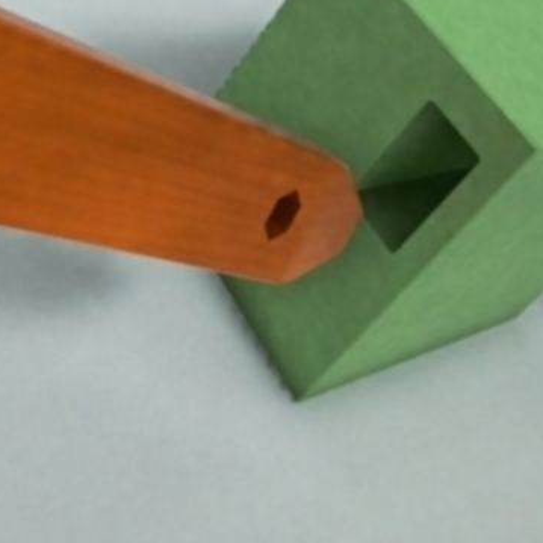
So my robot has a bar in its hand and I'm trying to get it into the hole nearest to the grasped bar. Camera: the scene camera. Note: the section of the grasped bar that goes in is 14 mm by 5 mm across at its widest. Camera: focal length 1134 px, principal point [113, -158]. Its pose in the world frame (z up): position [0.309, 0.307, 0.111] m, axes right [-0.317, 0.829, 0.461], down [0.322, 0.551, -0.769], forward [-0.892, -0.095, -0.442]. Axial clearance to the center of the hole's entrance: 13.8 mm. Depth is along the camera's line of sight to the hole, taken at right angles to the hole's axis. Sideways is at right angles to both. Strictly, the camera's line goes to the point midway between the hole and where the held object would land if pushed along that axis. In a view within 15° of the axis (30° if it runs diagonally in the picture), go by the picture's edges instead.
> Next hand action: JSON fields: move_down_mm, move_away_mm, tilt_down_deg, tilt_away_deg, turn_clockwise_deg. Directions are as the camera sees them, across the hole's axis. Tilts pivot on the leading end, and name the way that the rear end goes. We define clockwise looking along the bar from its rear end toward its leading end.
{"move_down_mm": -3.9, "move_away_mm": -0.3, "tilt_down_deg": 12, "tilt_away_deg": 17, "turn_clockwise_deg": 21}

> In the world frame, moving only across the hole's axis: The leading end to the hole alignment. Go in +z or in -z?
+z

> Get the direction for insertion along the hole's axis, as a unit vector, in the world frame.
[-0.80, 0.60, 0.00]

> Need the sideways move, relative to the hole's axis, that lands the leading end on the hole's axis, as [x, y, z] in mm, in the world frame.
[-2.0, -2.7, 2.1]
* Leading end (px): [348, 228]
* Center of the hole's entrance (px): [411, 177]
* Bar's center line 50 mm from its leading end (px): [92, 146]
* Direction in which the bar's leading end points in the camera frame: [0.56, 0.38, 0.73]
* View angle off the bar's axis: 24°
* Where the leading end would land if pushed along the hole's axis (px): [419, 211]
